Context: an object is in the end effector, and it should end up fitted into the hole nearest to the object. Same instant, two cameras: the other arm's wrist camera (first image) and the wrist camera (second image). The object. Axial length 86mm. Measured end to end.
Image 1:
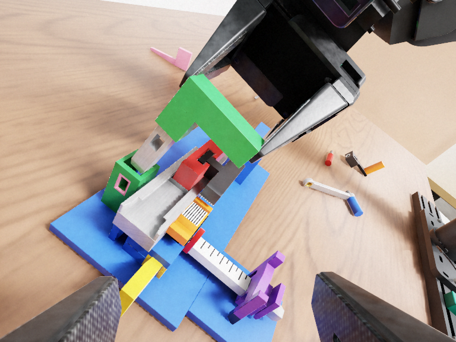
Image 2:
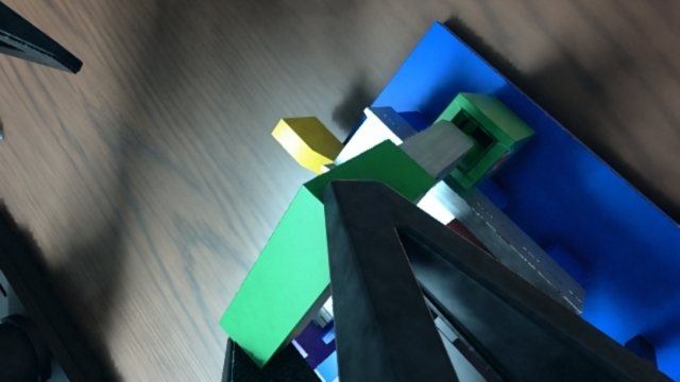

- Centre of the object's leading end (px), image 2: (452, 142)
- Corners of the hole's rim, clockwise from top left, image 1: (123, 161), (137, 153), (153, 166), (140, 175)
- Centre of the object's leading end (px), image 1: (139, 165)
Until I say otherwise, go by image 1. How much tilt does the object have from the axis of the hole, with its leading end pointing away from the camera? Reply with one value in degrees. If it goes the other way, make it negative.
1.0
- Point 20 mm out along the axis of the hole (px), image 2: (447, 147)
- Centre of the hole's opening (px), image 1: (139, 164)
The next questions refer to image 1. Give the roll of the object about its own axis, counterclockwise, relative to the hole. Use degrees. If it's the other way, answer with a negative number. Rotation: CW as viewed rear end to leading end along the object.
1.1
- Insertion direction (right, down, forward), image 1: [-0.49, 0.65, 0.58]
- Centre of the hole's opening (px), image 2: (463, 142)
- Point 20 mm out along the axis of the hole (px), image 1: (147, 146)
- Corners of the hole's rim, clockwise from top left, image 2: (462, 109), (497, 140), (465, 174), (432, 143)
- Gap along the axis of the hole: 1.8 mm
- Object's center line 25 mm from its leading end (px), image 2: (424, 162)
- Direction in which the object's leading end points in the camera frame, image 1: [-0.64, 0.55, 0.53]
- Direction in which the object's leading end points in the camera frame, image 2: [0.54, -0.33, 0.77]
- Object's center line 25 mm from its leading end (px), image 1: (156, 146)
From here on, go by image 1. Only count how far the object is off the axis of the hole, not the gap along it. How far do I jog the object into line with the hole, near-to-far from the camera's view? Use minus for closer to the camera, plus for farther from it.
+3.3 mm
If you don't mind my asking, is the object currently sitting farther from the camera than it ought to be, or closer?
closer
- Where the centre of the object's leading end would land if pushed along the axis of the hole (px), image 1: (139, 167)
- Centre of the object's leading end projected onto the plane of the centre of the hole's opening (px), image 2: (454, 141)
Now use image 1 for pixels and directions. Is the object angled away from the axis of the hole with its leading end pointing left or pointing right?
Left
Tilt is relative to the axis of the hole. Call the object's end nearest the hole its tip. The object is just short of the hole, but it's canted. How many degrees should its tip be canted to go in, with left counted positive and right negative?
-11.1°
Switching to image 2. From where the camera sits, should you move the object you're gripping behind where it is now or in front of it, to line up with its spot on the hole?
In front
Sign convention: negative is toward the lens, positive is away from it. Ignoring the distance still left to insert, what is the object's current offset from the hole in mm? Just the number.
3.3
